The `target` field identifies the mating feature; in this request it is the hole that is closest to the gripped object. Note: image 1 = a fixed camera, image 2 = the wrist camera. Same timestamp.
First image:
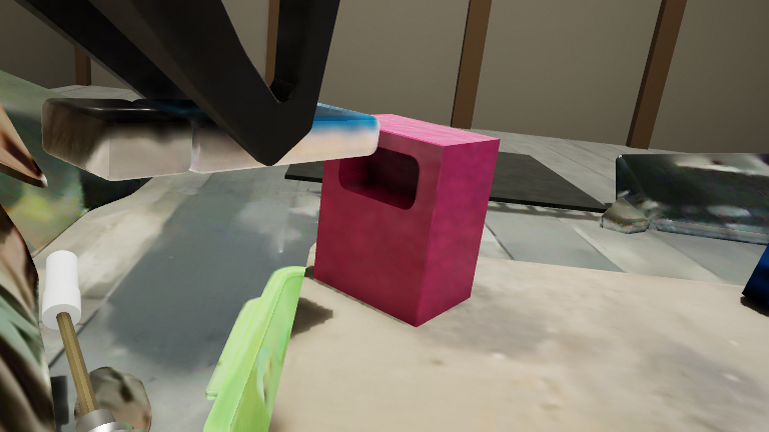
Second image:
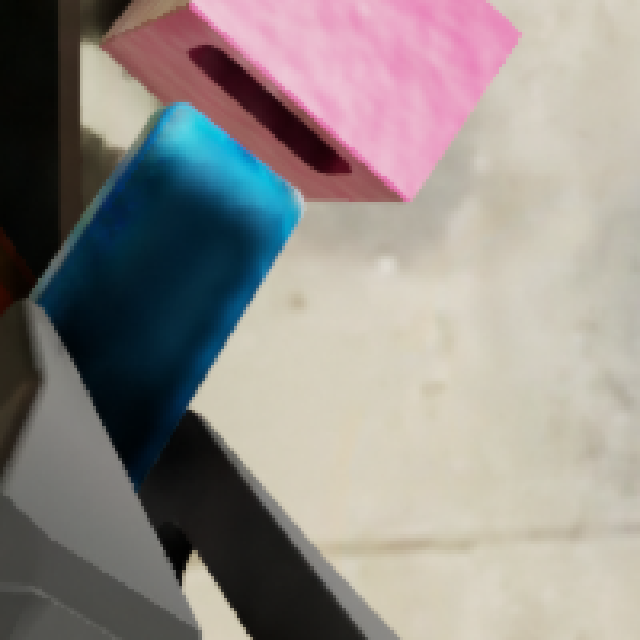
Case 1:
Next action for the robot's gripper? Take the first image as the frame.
Swing the gripped object's rear end 4.1° further from the camera, pivoting on its leading end. Move the gripped object 14.1 mm toward the bottom of the picture. Then slide it straight in.
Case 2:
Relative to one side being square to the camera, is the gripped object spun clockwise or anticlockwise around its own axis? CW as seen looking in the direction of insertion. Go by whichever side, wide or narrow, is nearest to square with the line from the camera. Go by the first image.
Clockwise
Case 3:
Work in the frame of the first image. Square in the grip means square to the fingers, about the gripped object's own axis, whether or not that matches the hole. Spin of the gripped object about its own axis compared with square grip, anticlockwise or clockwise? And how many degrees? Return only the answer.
7.6° anticlockwise
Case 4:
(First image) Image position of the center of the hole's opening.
(376, 173)
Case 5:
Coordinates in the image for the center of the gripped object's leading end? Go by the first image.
(347, 128)
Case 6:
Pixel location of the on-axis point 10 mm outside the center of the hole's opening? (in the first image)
(354, 177)
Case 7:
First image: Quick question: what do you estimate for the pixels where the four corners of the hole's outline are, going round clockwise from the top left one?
(342, 136), (421, 158), (413, 212), (337, 186)
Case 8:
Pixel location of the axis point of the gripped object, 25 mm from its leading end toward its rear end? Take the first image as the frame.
(284, 130)
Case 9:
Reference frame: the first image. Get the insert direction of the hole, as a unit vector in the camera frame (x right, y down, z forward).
[0.61, -0.16, 0.77]
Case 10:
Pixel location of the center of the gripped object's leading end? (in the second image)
(236, 148)
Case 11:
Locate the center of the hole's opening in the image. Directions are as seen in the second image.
(267, 110)
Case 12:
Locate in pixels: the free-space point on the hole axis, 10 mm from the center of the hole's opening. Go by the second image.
(230, 160)
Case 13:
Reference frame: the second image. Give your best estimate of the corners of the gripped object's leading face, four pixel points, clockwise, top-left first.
(160, 100), (183, 93), (315, 198), (287, 199)
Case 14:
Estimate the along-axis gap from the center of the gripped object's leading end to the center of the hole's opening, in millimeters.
11.3
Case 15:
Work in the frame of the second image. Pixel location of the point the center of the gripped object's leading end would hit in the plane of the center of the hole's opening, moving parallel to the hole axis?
(281, 88)
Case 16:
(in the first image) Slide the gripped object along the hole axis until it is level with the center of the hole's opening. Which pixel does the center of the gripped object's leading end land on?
(372, 126)
